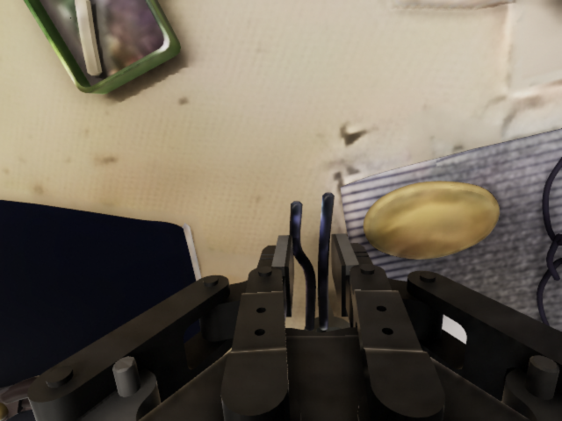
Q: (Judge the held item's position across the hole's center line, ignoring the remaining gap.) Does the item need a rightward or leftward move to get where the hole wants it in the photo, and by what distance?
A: Rightward, 6 mm
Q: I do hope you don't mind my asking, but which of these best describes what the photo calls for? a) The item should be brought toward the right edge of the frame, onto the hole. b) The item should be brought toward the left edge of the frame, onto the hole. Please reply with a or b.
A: a
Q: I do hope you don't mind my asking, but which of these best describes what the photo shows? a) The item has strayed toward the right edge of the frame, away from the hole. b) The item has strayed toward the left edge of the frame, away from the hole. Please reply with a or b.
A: b
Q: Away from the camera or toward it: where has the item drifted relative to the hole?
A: Toward it
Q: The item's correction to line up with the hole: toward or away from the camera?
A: Away
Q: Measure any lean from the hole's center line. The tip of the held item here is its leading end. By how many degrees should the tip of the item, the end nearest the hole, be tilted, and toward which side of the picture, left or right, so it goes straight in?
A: 2° to the right
